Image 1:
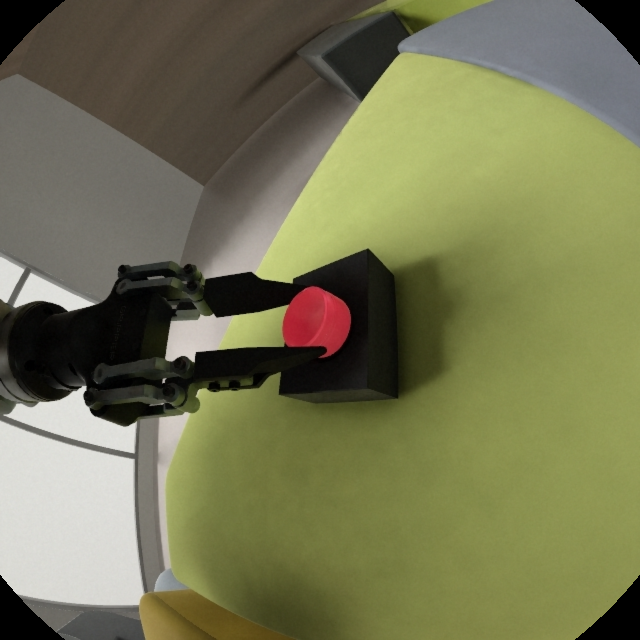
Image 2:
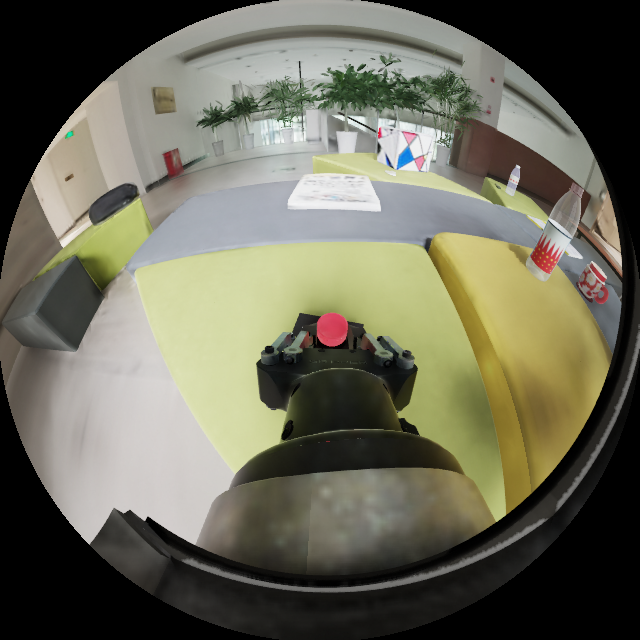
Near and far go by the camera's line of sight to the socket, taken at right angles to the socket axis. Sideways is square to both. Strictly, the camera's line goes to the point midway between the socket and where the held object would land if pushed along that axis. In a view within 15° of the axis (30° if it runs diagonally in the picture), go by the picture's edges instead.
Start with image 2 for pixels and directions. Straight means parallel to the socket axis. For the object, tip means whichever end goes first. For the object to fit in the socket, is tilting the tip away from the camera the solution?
No
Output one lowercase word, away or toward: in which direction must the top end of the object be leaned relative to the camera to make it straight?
away
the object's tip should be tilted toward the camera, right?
yes
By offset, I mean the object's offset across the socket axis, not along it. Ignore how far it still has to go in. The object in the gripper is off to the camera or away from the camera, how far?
Away from the camera, 3.1 mm.
